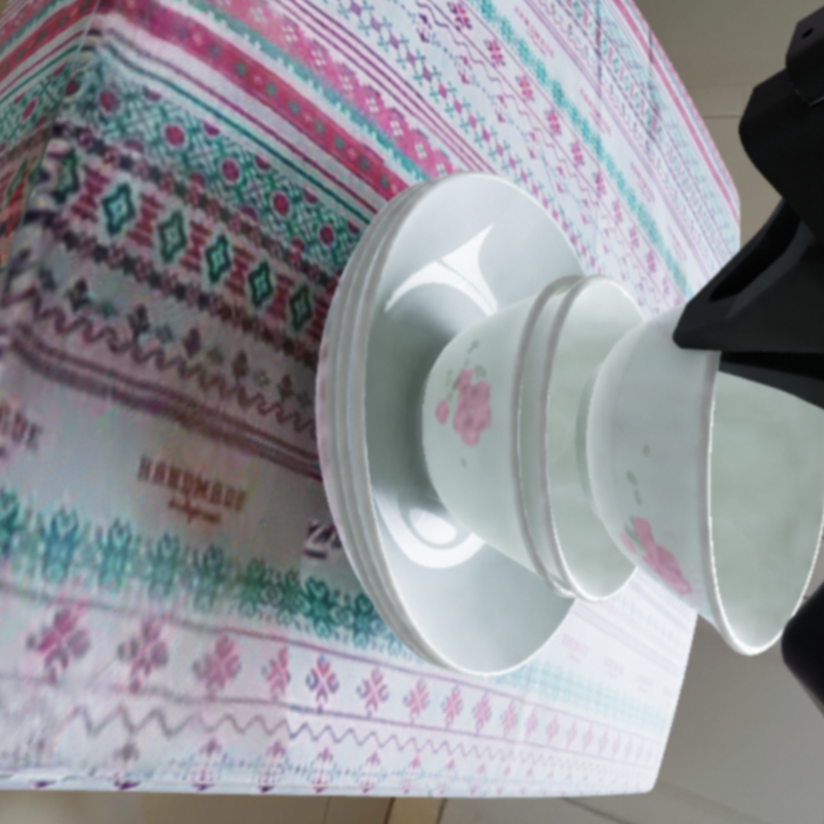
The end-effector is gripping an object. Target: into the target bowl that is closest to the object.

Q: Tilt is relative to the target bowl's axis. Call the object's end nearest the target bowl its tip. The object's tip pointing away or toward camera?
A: away

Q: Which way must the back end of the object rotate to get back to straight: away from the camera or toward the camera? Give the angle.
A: Away from the camera, 9°

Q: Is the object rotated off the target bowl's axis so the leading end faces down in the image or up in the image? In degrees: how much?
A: 0°

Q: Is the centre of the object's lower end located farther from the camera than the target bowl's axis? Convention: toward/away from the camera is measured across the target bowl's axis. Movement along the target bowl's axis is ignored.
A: no
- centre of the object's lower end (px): (621, 442)
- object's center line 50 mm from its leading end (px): (768, 462)
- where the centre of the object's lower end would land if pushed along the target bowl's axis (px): (606, 441)
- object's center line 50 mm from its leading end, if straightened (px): (774, 464)
